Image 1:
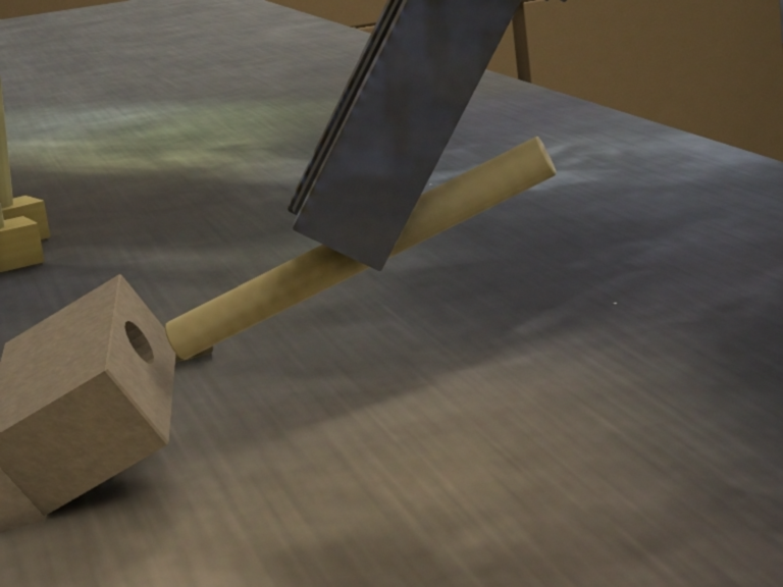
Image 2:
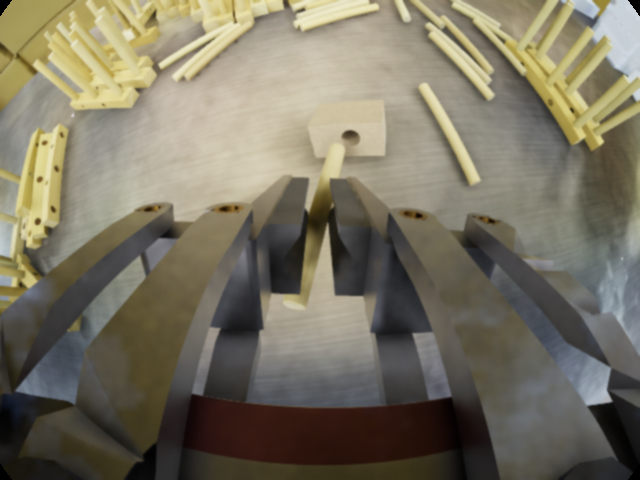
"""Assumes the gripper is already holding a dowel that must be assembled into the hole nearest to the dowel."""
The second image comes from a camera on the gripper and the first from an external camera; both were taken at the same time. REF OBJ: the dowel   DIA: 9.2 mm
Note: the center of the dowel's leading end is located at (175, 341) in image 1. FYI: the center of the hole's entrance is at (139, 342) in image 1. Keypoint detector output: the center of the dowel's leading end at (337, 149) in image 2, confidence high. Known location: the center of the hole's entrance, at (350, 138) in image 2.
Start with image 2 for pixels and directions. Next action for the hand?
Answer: Swing the dowel's tail end 3.8 deg toward the camera, pivoting on its leading end. Shift the dowel 6.0 mm right and 3.6 mm toward the camera. Then push it straight in.
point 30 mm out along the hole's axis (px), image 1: (248, 277)
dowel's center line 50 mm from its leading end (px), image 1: (370, 243)
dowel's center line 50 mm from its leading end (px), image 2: (318, 216)
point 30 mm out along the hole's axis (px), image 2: (343, 168)
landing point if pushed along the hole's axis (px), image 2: (339, 140)
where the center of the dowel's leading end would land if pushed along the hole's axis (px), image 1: (141, 361)
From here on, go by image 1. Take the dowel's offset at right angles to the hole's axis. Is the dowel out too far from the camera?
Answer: No
